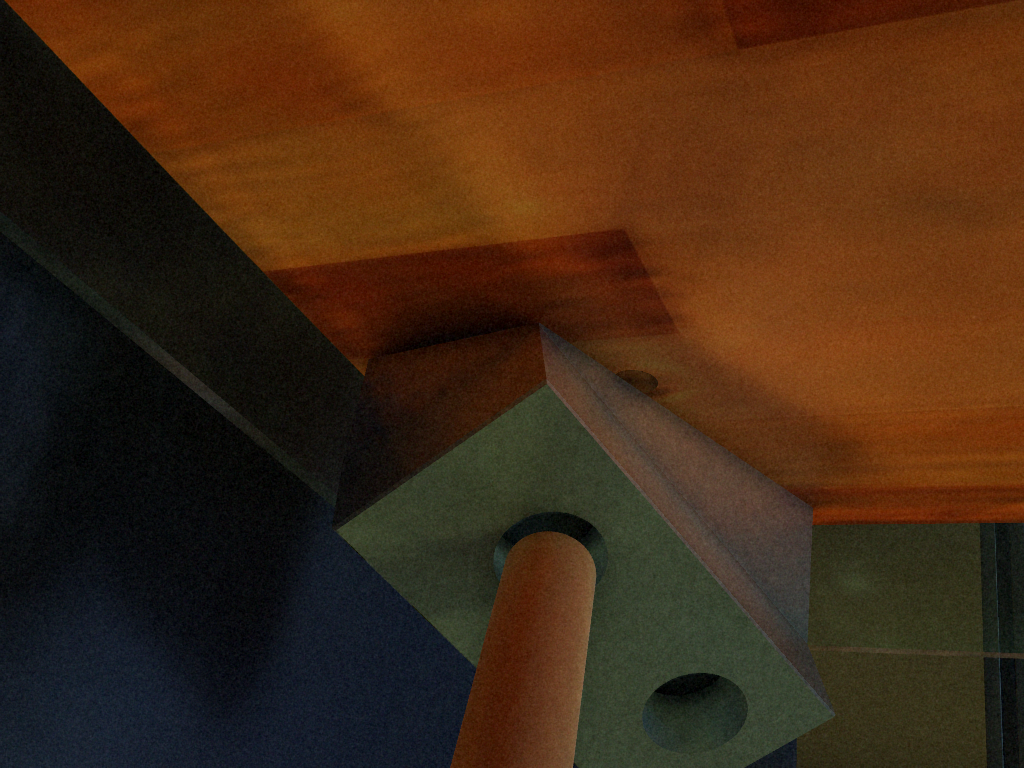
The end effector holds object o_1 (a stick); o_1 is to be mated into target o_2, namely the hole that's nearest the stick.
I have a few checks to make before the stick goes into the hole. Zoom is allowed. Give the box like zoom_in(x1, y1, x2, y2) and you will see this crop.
zoom_in(380, 398, 750, 768)
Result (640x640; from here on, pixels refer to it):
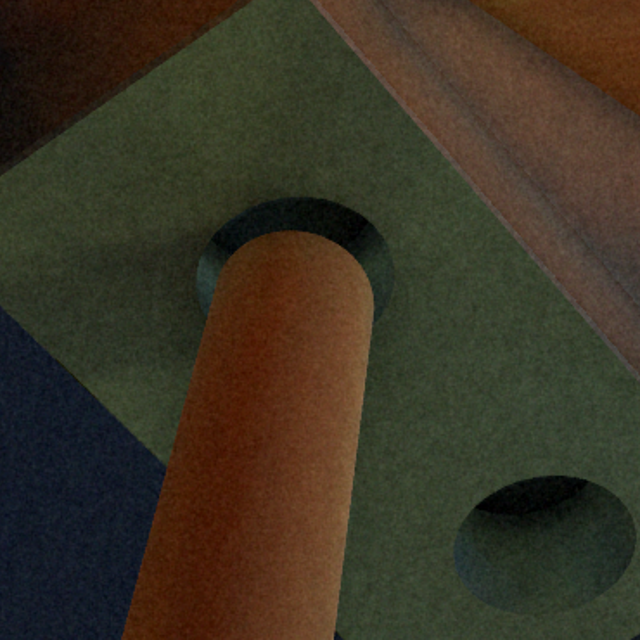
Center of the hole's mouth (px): [295, 280]
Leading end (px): [294, 299]
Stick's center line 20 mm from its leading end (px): [273, 417]
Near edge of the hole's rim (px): [285, 197]
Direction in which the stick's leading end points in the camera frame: [0.12, -0.36, 0.93]
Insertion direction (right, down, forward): [-0.04, -0.46, 0.89]
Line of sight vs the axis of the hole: 35.9°
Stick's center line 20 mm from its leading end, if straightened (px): [310, 439]
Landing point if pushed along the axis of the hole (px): [292, 277]
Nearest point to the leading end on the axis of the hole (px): [297, 302]

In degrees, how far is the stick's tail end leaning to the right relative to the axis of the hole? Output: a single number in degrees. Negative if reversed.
-8.3

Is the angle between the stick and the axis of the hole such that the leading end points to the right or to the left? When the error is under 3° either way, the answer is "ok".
Right

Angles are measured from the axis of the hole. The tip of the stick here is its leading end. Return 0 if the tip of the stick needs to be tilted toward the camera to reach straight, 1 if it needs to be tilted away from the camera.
0

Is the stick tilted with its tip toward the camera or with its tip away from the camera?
It's tilted 7.2° with its tip away from the camera.

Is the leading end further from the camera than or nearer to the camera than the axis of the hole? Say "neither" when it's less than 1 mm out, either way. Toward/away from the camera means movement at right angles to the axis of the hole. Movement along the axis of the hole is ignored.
neither
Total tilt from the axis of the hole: 11.0°
